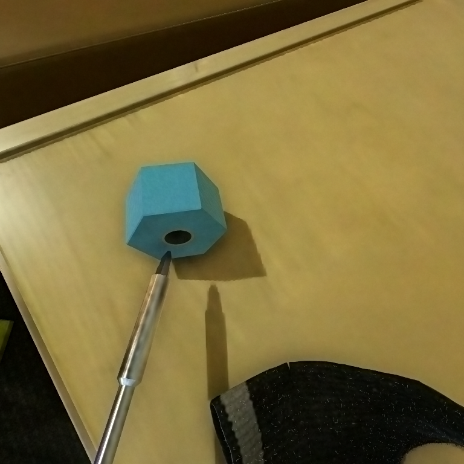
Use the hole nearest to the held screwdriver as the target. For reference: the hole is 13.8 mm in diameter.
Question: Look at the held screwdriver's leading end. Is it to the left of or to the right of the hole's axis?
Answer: Left

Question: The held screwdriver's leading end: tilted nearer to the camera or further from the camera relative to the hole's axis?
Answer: Further

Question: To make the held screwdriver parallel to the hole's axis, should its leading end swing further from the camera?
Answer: No

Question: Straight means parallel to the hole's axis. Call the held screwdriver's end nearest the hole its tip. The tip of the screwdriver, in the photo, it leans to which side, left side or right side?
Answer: right

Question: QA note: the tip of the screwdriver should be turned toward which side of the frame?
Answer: Left

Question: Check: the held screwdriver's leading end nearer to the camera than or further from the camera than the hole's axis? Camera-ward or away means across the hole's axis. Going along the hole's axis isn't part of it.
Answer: Further

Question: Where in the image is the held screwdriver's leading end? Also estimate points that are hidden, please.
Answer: [169, 251]

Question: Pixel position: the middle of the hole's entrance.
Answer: [178, 237]

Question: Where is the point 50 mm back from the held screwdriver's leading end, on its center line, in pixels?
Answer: [137, 353]

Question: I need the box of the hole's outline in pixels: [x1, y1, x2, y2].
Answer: [164, 230, 191, 244]

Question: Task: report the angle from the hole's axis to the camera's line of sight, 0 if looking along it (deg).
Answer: 59 deg

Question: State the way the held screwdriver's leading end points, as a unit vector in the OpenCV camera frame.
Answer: [0.13, -0.79, 0.59]

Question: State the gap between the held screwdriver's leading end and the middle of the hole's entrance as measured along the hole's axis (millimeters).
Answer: 5.8 mm

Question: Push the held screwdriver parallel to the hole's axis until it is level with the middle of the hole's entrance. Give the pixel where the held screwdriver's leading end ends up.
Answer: [168, 242]

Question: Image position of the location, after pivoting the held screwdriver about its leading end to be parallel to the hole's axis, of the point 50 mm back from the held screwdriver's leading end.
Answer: [178, 354]
